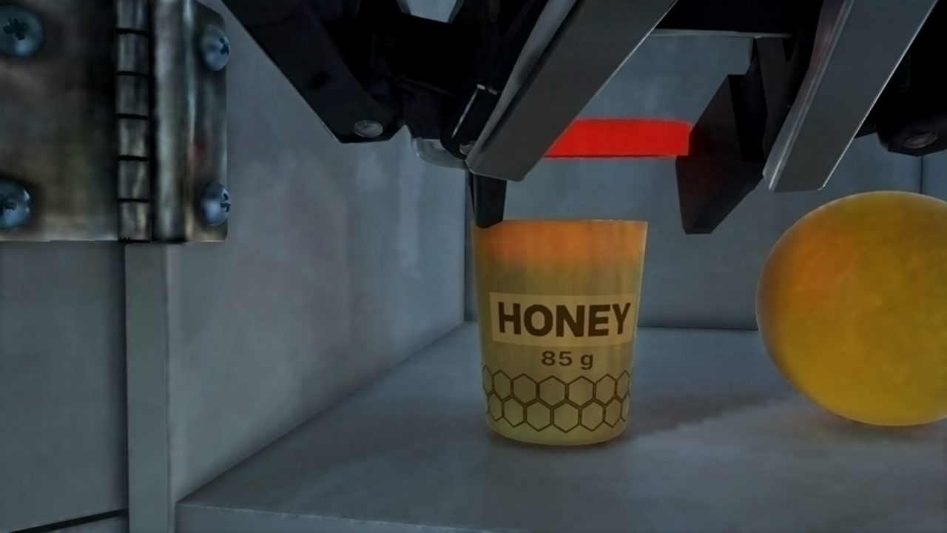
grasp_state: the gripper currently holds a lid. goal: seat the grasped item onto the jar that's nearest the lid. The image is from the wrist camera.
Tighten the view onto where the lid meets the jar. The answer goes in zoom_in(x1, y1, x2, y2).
zoom_in(380, 0, 840, 460)
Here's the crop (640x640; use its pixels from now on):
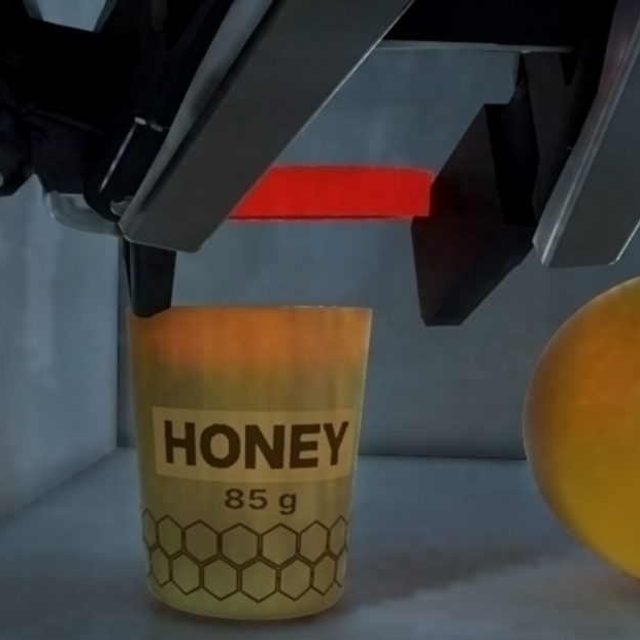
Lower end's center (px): [289, 218]
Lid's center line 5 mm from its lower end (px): [289, 190]
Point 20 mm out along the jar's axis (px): [248, 199]
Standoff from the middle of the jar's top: 16.6 mm
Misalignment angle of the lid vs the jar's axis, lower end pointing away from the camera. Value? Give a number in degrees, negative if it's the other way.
5
